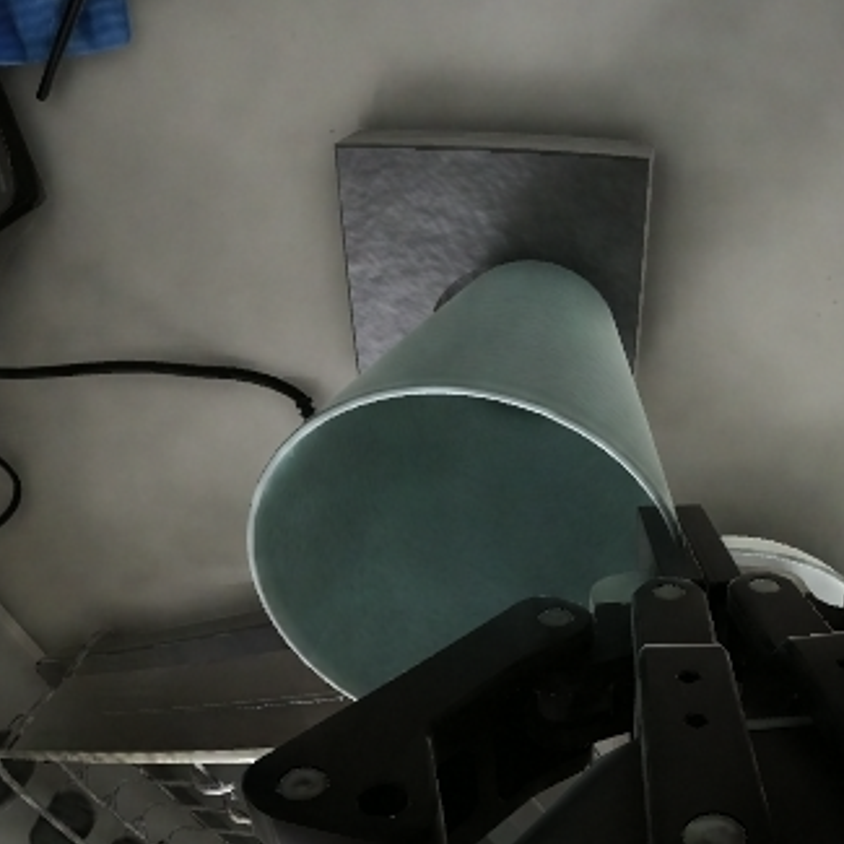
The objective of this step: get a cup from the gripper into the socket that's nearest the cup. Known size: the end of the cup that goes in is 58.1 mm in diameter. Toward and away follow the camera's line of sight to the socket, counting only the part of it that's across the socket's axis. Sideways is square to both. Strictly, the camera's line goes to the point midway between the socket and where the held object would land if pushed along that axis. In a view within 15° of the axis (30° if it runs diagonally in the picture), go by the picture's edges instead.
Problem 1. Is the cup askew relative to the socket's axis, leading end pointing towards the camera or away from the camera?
Away
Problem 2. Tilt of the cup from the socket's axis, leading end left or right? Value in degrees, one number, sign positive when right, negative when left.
-3
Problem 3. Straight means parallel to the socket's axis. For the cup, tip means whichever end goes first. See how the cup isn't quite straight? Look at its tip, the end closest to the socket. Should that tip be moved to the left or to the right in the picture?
Right
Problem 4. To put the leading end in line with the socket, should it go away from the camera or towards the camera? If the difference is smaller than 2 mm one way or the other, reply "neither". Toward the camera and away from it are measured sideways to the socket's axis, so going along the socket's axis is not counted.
Away
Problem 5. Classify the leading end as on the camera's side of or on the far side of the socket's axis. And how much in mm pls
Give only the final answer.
Camera's side, 8.3 mm
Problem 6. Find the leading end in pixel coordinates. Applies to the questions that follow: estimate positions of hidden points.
(532, 339)
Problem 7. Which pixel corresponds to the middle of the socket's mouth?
(512, 346)
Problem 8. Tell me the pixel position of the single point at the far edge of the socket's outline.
(483, 410)
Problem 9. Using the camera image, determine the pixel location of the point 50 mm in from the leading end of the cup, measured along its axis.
(512, 407)
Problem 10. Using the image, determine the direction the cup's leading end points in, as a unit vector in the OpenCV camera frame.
[0.10, -0.50, 0.86]
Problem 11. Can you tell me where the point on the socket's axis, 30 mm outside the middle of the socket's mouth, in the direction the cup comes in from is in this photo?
(491, 390)
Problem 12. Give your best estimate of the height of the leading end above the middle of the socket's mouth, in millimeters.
4.6 mm
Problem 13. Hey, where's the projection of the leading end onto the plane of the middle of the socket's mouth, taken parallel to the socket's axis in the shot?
(535, 333)
